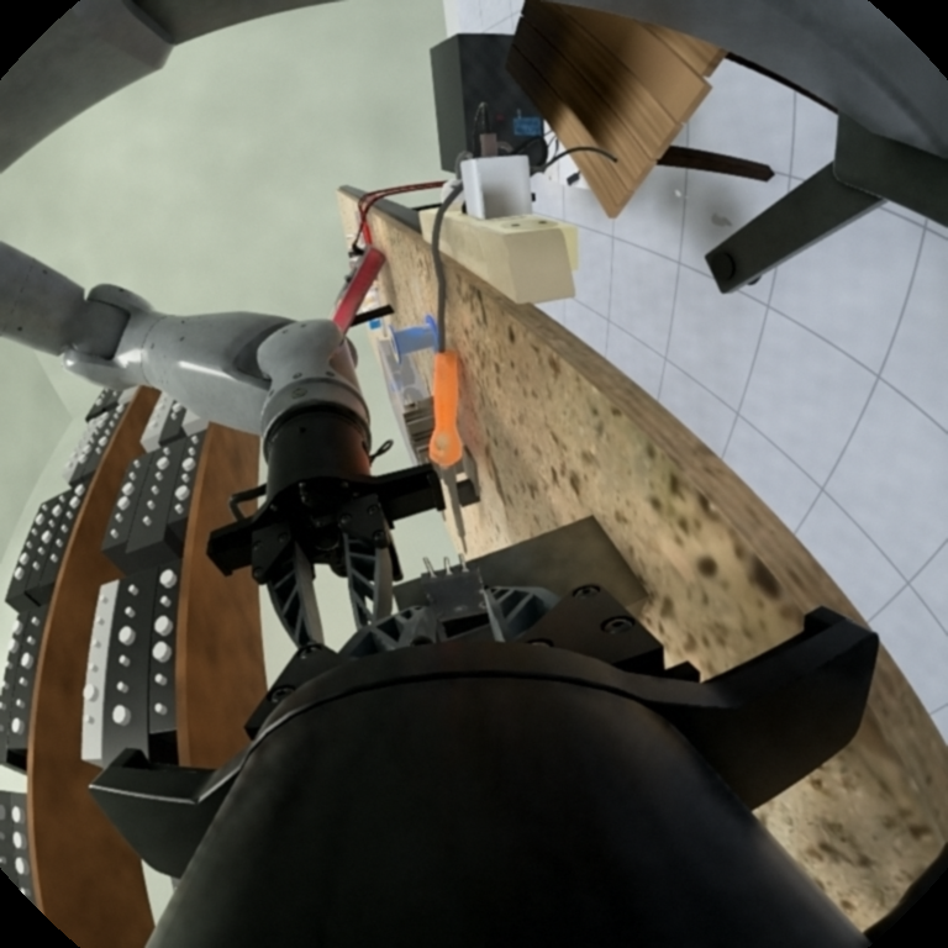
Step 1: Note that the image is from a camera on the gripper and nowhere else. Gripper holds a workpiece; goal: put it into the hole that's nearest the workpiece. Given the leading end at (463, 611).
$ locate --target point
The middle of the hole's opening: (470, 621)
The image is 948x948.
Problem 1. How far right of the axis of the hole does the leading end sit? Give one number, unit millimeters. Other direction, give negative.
-1.9
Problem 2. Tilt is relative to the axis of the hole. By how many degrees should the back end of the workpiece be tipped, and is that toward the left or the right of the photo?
3°, toward the right.
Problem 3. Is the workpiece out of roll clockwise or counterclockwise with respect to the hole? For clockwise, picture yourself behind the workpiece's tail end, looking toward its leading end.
clockwise
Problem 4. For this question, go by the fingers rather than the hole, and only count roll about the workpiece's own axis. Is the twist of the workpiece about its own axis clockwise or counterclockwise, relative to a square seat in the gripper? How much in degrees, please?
clockwise, 2 deg
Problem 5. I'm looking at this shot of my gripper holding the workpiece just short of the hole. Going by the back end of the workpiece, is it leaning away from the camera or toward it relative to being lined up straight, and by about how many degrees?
Away from the camera, 5°
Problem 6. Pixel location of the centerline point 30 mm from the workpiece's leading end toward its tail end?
(446, 565)
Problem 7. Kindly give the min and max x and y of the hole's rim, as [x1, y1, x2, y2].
[441, 604, 499, 638]
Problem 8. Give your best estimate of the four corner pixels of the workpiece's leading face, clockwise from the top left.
(437, 611), (487, 601), (489, 612), (438, 622)
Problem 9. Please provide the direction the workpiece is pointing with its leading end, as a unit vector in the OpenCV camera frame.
[0.17, 0.75, 0.64]
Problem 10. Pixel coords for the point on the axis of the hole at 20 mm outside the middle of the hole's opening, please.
(465, 597)
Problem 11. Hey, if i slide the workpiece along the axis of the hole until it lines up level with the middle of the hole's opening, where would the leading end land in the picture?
(465, 622)
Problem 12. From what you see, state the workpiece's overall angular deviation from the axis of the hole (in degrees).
6 deg
